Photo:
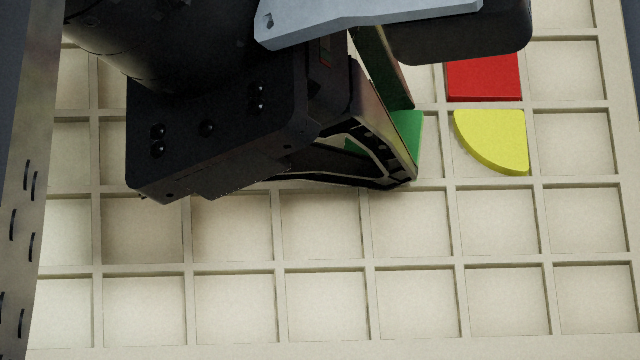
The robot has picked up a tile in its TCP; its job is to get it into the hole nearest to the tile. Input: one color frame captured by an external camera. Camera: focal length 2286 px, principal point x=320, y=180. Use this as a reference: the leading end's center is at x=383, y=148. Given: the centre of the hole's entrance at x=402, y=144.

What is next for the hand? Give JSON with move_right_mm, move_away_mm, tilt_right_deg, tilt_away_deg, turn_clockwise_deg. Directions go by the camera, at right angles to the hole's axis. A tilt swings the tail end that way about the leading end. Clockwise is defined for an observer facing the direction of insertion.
{"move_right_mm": 6.1, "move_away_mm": 6.0, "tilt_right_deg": 11, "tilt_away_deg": 3, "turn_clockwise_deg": -11}
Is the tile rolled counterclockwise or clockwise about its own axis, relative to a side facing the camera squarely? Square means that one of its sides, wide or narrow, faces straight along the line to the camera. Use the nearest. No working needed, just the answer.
clockwise
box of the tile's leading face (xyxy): [342, 114, 424, 182]
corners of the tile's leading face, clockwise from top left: x=350, y=114, x=424, y=117, x=417, y=182, x=342, y=179
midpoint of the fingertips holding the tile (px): x=398, y=140
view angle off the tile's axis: 30.4°
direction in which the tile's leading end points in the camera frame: [0.13, 0.48, 0.87]
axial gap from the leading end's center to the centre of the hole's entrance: 5 mm
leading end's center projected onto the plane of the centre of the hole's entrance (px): x=382, y=155
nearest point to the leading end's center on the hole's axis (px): x=404, y=136
